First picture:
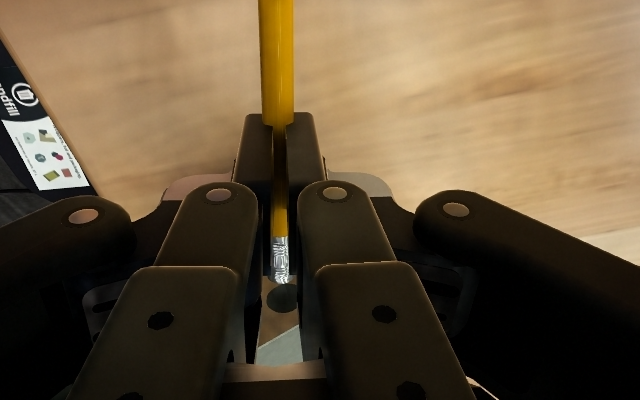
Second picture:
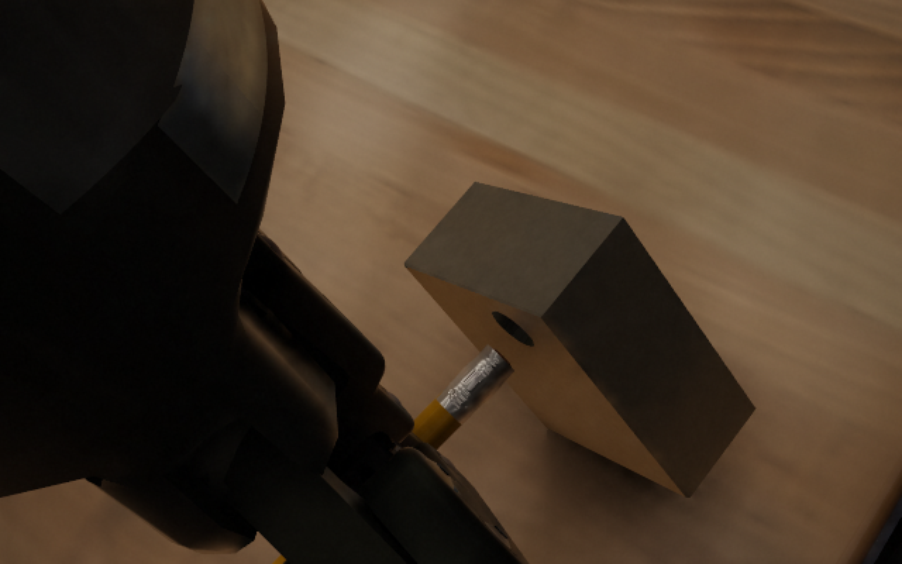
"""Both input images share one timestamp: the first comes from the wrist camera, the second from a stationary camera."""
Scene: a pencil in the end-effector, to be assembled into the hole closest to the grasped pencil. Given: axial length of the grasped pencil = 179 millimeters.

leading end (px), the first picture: (280, 276)
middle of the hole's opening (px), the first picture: (285, 297)
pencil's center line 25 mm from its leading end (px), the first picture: (279, 198)
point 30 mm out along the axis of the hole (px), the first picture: (262, 216)
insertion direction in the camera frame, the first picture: [0.13, 0.78, 0.61]
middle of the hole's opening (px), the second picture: (512, 329)
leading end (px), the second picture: (503, 355)
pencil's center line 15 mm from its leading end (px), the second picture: (450, 408)
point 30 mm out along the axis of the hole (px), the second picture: (417, 444)
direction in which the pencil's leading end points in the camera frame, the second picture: [0.70, -0.71, 0.03]
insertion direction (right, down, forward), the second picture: [0.63, -0.74, 0.24]
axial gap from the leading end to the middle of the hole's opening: 5 mm
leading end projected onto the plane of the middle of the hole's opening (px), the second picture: (517, 338)
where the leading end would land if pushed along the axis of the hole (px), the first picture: (283, 287)

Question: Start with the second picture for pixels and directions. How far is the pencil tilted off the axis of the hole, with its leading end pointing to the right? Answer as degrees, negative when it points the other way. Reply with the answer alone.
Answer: 5

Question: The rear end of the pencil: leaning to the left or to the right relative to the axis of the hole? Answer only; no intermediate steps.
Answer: left

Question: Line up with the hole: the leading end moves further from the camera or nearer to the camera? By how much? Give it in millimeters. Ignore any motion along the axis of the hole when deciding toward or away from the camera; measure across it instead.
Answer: 3 mm nearer

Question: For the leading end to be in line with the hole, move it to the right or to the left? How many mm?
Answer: 2 mm left

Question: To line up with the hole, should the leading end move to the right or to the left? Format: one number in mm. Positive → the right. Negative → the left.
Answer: -2

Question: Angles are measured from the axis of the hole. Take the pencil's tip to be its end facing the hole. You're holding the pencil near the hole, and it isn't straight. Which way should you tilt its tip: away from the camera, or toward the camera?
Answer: away
